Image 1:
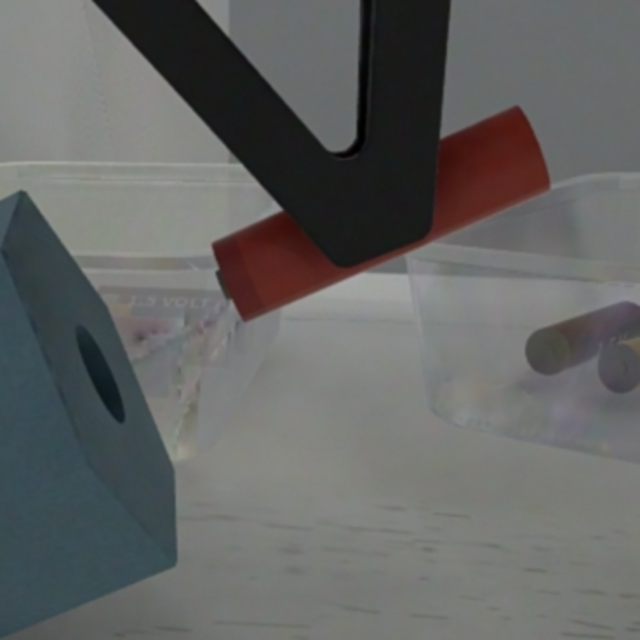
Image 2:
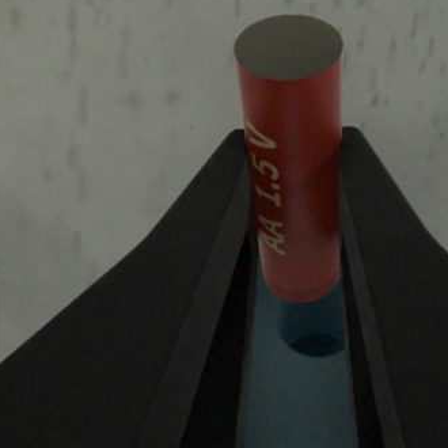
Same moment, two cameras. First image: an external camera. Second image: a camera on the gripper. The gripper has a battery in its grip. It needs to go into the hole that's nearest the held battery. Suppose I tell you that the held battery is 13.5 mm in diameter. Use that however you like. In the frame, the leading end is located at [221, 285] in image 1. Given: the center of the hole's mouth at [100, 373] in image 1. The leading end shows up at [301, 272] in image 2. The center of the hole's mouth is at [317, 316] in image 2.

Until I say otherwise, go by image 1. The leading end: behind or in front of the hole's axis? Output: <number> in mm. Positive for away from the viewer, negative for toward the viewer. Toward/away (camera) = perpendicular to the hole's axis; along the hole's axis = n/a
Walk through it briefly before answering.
Image 1: leading end at [221, 285], hole at [100, 373]
Image 2: leading end at [301, 272], hole at [317, 316]
Let g be the gap along the axis, d the offset away from image 1's camera, and s the offset downward in image 1
s ≈ -4.5 mm
In image 1 it looks 22.8 mm out along the axis: 0.98 g + 0.2 d = 22.8
In image 2 it looks -2.7 mm across the axis (right is positive): -0.99 d + 0.13 s = -2.7
Solving: g = 22.8 mm, d = 2.1 mm
Answer: 2.1

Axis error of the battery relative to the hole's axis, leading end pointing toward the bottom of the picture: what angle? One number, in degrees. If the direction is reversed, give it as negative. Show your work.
Leading end at [221, 285]
30 mm back along its center line: [405, 204]
If it were straight, that would be at [404, 200]
The difference has a component of 4.4 px toward the bottom of the picture
At about 6.71 px/mm, that's 4.4 / 6.71 = 0.7 mm
Its tail end leans asin(0.7 / 30) = 1° that way, so its leading end points toward the top of the picture
Answer: -1

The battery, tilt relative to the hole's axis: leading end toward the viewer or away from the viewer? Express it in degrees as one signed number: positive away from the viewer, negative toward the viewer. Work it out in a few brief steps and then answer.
If it were straight, the battery would be seen about 85° from end-on
It's seen about 85° from end-on
Its tail end leans 85 - 85 = 0°
Answer: 0
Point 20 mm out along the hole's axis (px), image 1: [215, 320]
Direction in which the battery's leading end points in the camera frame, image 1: [-0.90, 0.37, 0.24]
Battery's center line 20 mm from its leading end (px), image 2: [297, 198]
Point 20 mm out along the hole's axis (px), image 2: [316, 260]
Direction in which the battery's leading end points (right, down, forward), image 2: [0.04, 0.73, 0.69]
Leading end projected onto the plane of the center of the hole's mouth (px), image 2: [304, 335]
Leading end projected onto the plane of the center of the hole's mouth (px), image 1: [91, 346]
